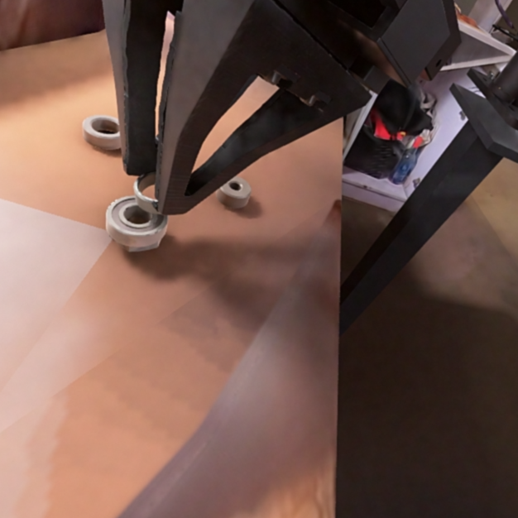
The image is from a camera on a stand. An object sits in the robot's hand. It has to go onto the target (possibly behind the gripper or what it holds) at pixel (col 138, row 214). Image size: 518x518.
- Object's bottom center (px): (160, 197)
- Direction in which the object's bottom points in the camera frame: [-0.26, 0.63, 0.73]
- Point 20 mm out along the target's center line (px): (142, 174)
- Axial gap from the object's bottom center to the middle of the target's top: 5.7 mm
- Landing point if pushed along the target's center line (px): (159, 208)
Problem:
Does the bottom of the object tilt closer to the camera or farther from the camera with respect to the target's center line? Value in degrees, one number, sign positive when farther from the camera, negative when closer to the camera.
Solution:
5
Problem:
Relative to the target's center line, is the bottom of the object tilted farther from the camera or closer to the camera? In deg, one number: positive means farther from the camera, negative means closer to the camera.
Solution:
5
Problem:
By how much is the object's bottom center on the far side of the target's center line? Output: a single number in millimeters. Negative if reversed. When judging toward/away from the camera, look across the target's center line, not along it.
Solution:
4.5
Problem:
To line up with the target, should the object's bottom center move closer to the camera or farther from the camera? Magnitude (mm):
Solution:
Closer, 4.5 mm
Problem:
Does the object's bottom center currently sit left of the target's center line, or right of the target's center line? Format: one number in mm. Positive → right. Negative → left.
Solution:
7.0
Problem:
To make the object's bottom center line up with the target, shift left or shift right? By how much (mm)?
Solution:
Left, 7.0 mm
